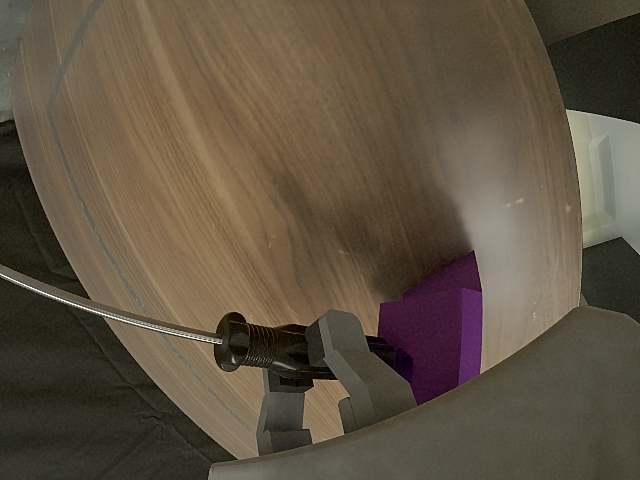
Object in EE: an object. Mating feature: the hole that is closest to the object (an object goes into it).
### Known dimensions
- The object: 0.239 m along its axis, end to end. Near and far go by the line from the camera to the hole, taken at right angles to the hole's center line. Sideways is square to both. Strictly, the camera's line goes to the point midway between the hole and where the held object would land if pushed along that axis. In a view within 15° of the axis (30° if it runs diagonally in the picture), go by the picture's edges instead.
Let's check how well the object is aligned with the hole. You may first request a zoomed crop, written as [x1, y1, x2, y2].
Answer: [280, 230, 530, 480]
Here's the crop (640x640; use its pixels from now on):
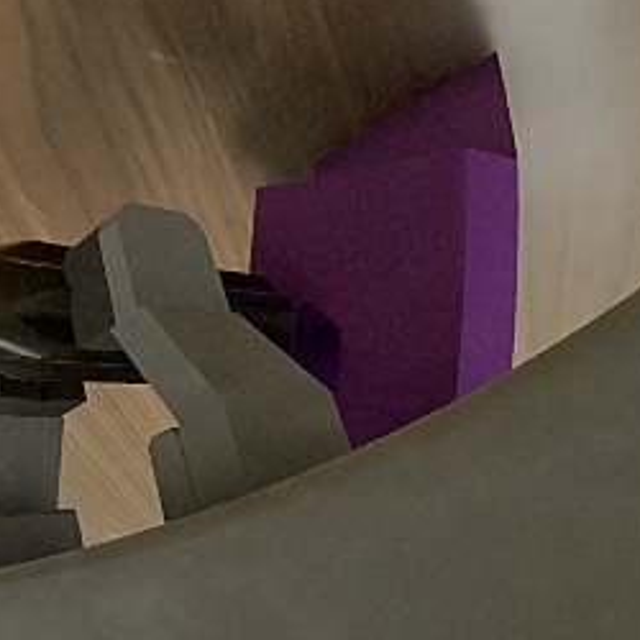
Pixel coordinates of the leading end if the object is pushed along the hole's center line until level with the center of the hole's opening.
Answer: (273, 329)
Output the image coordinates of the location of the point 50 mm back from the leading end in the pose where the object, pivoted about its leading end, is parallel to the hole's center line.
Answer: (37, 309)
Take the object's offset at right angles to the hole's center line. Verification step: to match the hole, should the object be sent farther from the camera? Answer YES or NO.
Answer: NO
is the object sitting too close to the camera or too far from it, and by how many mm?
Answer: too far from the camera, 10 mm
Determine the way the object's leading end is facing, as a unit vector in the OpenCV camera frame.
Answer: [0.79, 0.31, 0.53]
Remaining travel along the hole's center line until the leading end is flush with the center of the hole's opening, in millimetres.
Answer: 3 mm
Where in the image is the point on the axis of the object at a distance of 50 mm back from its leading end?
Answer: (66, 313)
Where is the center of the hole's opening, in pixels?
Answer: (302, 359)
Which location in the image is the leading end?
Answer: (263, 329)
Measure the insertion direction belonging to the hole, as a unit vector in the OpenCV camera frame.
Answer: [0.90, 0.25, 0.35]
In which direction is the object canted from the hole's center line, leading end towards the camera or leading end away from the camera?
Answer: away
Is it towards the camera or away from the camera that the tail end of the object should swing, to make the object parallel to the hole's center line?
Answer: away
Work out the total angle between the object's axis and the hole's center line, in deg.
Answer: 13°
